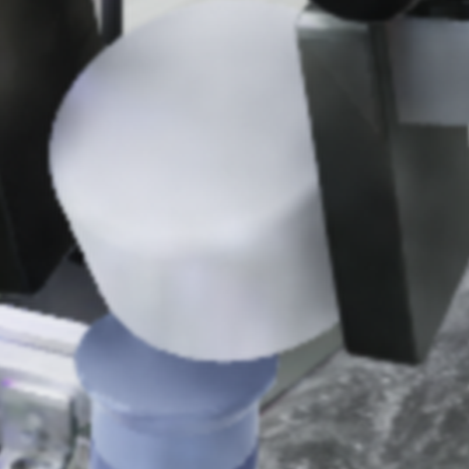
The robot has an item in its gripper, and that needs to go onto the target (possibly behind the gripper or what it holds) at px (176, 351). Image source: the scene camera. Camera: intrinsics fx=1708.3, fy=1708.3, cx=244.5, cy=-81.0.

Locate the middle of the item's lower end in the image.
(245, 225)
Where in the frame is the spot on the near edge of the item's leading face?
(262, 358)
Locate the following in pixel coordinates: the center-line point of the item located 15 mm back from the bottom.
(210, 131)
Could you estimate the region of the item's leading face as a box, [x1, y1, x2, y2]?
[94, 104, 400, 362]
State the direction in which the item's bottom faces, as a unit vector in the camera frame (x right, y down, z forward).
[0.22, 0.72, 0.66]
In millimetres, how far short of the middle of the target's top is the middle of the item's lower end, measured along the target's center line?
11.6 mm
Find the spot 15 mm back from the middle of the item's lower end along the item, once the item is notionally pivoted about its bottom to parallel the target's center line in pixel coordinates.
(249, 91)
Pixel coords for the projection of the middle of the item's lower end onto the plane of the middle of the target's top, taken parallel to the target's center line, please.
(242, 323)
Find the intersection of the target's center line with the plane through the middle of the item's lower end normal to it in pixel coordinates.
(177, 250)
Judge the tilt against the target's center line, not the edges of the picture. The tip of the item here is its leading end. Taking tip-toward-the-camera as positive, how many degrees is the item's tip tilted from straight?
-23.0 degrees
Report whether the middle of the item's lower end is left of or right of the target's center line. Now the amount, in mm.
Right, 6.8 mm
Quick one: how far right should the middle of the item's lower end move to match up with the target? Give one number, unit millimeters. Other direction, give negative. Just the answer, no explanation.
-6.8
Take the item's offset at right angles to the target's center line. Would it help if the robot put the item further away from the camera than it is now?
No
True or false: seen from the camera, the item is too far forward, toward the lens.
False
